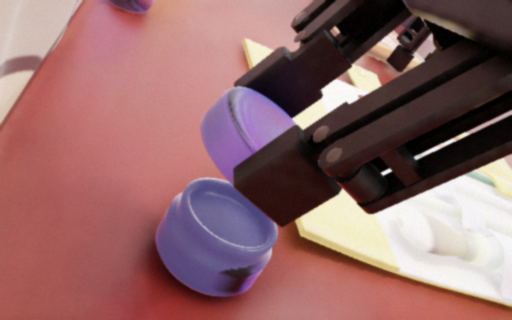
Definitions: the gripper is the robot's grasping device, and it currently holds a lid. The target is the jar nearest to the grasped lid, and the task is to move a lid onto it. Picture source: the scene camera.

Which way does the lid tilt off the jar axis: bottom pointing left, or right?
Left
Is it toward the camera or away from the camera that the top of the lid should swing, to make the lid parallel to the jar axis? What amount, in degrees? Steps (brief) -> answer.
Bottom at (250, 157)
10 mm back along its center line: (274, 134)
If it were straight, that would be at (267, 129)
The difference has a component of 0.0 px toward the camera
At about 1.51 px/mm, that's 0.0 / 1.51 = 0.0 mm
Its top leans asin(0.0 / 10) = 0° that way
Final answer: 0°
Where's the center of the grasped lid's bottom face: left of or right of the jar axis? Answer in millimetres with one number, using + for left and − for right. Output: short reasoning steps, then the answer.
Bottom at (250, 157), jar at (231, 212)
Gap along the axis ≈ 19.4 mm
Pushed straight on, it lands at (220, 207)
Its miss has a component of 12.1 px left
Scale that way ≈ 3.38 px/mm
Offset = 12.1 / 3.38 = 3.6 mm
Final answer: 3.6
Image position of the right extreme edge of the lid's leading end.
(294, 200)
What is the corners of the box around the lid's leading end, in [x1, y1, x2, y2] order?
[200, 109, 296, 209]
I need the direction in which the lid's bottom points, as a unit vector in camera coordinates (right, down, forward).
[-0.66, 0.61, 0.45]
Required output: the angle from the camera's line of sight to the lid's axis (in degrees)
63°
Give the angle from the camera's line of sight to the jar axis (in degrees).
56°
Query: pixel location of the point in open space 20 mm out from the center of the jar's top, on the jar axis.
(263, 161)
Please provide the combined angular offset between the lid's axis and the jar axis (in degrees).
15°
